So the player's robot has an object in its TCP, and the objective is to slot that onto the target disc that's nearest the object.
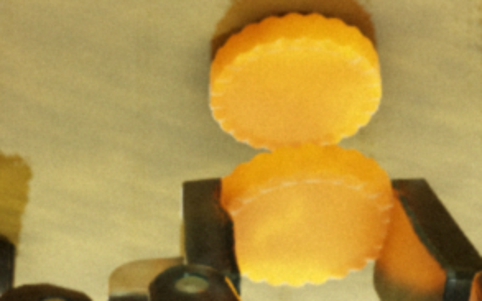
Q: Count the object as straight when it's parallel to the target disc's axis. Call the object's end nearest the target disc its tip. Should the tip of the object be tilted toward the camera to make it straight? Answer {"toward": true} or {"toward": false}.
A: {"toward": true}

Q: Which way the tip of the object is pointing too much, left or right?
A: It points too much to the left.

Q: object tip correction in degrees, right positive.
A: 4

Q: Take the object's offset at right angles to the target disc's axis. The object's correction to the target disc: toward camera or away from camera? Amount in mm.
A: Toward camera, 1.8 mm.

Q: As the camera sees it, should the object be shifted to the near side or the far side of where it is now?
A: the near side
